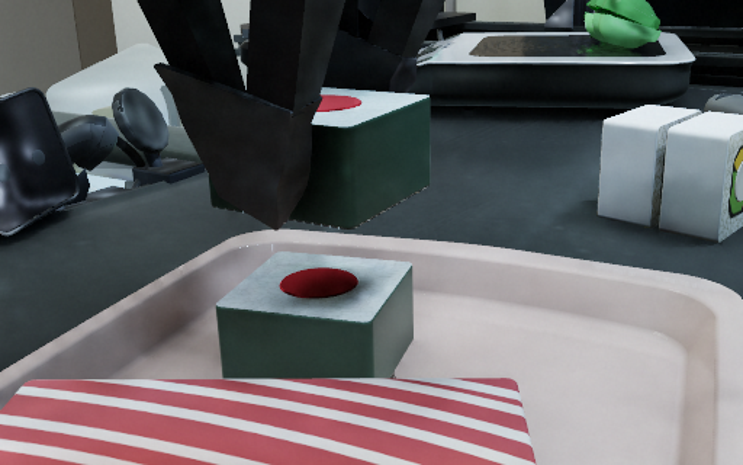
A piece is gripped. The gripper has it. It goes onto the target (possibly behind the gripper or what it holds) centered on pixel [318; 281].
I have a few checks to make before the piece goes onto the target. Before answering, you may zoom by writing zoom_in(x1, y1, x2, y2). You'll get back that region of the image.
zoom_in(190, 30, 520, 360)
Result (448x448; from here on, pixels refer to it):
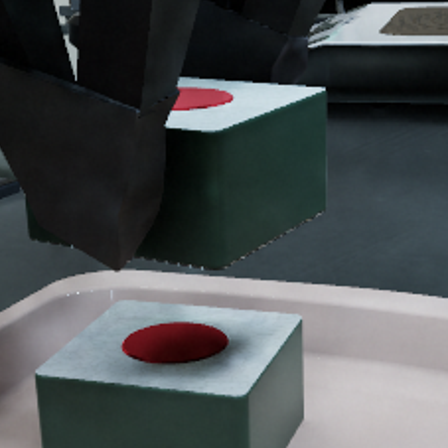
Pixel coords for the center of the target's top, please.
x=174, y=340
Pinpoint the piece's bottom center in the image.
x=182, y=225
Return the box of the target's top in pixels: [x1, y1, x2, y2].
[28, 297, 306, 395]
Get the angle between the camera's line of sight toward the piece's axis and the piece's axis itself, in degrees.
73°
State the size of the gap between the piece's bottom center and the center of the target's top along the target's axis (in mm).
21.3 mm
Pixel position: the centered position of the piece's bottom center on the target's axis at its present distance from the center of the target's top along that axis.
x=168, y=223
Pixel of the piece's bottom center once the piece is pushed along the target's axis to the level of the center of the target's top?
x=188, y=344
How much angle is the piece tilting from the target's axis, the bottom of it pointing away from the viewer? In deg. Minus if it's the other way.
0
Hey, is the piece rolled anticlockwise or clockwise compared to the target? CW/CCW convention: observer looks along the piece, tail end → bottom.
clockwise
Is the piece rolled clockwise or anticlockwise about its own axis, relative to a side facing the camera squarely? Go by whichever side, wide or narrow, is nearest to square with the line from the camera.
clockwise
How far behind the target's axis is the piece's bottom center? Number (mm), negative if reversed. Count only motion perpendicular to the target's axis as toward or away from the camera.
-1.9
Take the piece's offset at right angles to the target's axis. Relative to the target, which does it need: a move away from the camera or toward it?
away
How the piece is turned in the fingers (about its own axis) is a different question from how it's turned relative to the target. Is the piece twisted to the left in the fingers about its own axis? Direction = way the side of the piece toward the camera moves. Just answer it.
yes
